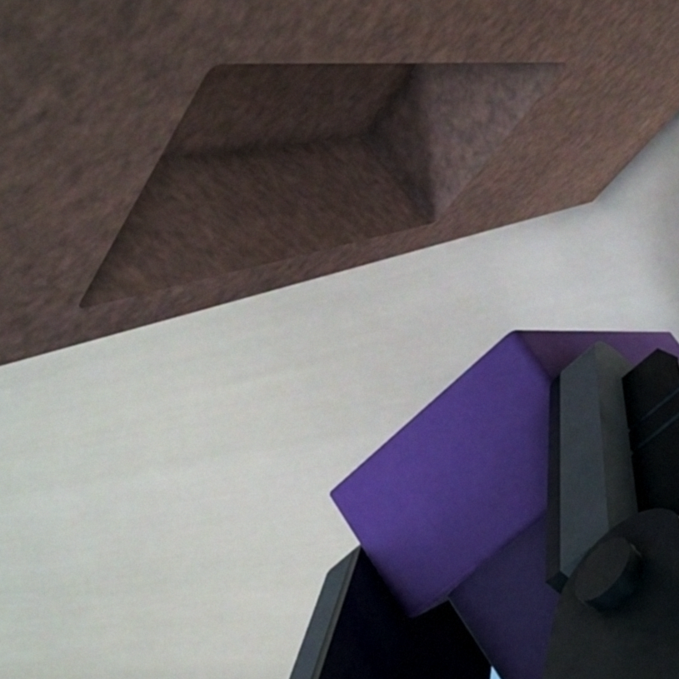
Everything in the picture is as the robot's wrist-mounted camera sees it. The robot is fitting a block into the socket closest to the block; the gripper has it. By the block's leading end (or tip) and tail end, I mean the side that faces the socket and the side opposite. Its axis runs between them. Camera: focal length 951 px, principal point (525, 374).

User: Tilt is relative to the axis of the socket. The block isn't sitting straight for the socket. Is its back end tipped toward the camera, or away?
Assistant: Toward
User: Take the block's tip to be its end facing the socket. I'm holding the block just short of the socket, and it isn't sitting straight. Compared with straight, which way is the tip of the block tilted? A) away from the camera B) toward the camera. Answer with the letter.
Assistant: A
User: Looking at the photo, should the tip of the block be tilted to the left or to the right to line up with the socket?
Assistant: To the left.
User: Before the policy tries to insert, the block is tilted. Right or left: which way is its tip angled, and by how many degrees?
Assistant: Right, 3 degrees
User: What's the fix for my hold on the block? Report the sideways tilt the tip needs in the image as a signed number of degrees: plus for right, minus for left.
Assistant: -3°
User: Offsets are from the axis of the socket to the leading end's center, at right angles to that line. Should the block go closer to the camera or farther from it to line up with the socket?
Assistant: Closer
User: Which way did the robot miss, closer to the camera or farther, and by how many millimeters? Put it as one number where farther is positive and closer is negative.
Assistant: +27.6 mm
